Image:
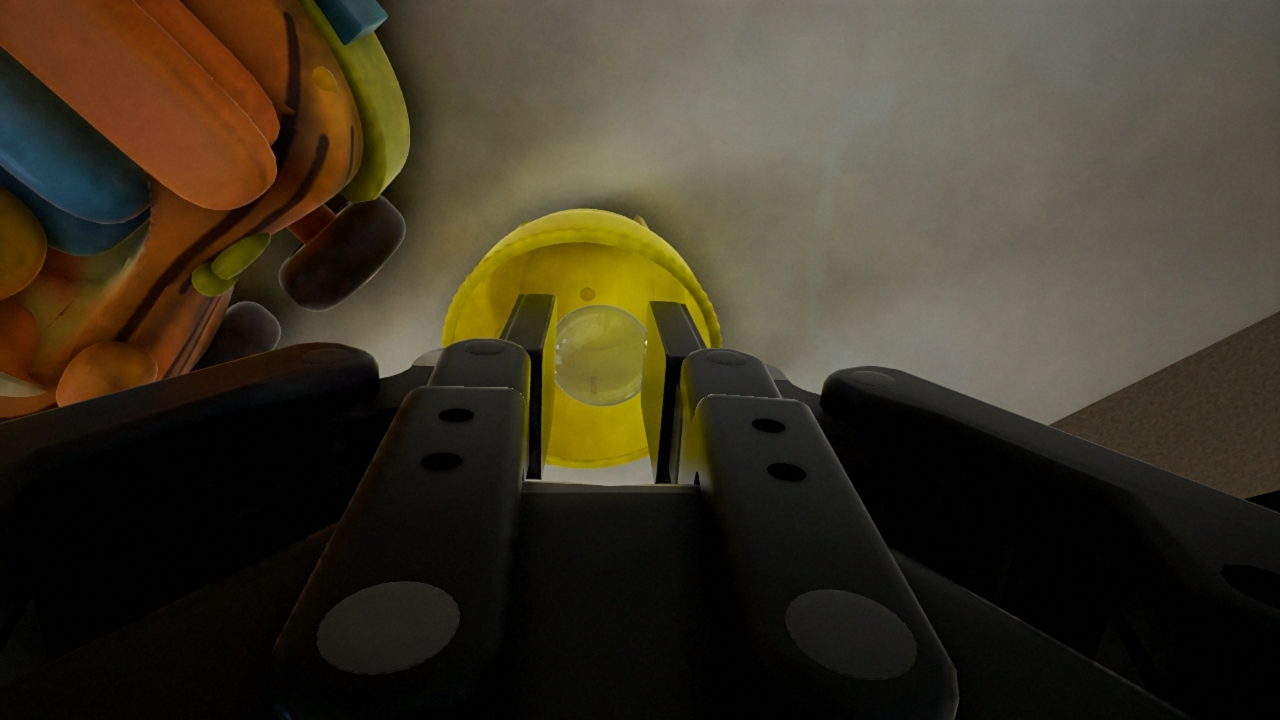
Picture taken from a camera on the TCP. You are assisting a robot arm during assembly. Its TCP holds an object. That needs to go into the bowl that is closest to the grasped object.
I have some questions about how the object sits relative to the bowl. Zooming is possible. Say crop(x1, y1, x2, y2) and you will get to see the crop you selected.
crop(360, 0, 950, 590)
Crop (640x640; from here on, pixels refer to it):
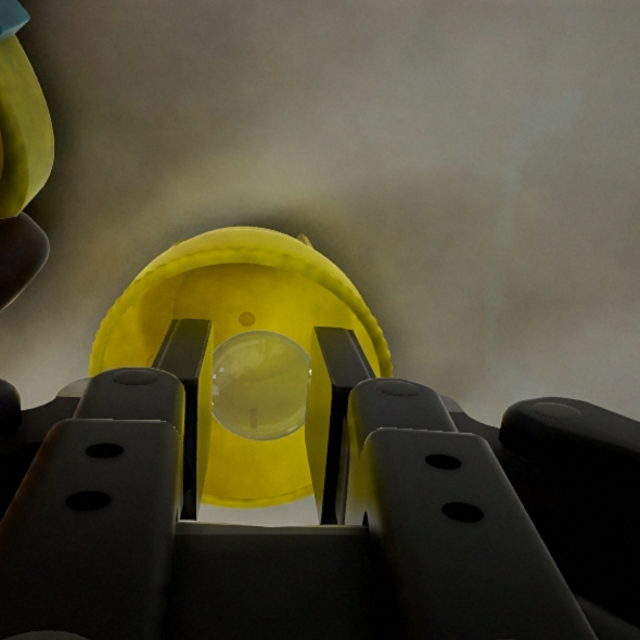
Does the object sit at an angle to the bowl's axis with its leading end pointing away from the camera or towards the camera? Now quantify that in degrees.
Away, 7.2 deg
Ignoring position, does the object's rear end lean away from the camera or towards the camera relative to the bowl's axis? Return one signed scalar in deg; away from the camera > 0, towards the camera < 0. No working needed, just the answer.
-7.2
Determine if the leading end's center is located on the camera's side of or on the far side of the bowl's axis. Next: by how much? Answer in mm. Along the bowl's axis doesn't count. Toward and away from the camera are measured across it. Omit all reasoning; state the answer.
Camera's side, 6 mm
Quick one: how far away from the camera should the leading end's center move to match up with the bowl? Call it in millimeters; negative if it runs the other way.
6
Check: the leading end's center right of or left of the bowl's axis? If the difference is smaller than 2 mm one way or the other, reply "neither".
Right
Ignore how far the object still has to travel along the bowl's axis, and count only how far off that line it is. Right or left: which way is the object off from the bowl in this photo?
It's off to the right.
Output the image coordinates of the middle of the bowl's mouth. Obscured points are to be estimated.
[242, 394]
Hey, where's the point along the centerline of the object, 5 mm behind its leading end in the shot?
[261, 392]
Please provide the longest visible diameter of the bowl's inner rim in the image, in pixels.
280 px
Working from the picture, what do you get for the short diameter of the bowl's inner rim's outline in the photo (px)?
237 px
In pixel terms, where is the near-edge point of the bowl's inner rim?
[247, 263]
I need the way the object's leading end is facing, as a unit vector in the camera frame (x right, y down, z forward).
[-0.05, -0.42, 0.91]
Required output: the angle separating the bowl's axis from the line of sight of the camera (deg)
32.1 deg
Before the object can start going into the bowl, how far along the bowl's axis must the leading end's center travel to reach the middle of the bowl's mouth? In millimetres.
4 mm
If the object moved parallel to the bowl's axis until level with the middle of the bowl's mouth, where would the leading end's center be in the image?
[261, 369]
